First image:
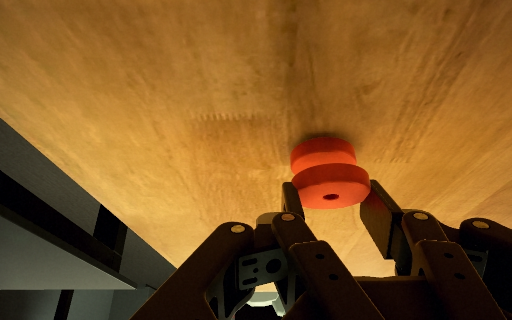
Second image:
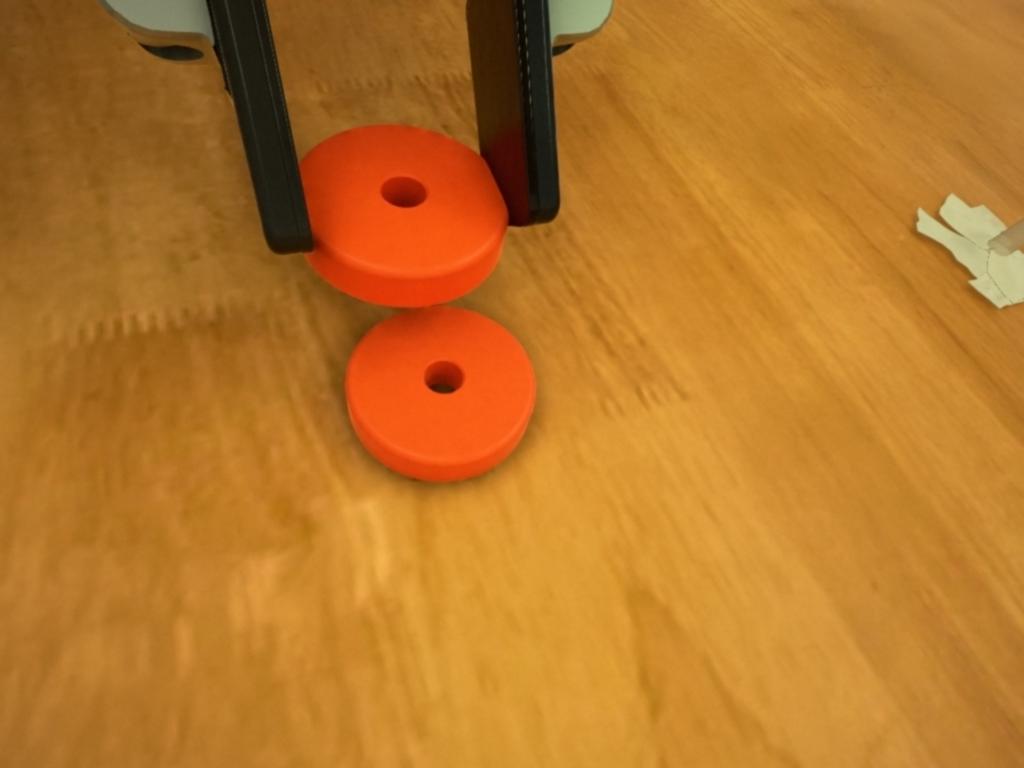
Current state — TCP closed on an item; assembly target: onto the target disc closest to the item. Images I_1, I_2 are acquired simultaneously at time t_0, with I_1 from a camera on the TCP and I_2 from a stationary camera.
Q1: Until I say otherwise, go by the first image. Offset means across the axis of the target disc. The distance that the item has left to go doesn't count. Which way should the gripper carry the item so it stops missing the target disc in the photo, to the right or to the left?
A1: It should carry it to the left.
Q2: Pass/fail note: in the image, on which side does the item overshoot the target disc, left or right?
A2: Right
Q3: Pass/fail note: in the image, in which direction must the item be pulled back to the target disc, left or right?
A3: Left
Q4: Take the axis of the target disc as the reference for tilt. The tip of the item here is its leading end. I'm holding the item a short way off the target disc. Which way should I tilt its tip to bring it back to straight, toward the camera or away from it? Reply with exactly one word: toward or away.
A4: away
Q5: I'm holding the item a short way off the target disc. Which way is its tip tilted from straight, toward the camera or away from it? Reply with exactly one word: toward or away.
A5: toward
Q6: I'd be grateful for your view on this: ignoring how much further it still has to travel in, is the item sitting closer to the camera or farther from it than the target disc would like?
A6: closer
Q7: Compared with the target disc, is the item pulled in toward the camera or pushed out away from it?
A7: Pulled in
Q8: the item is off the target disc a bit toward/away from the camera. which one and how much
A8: toward, 21.9 mm
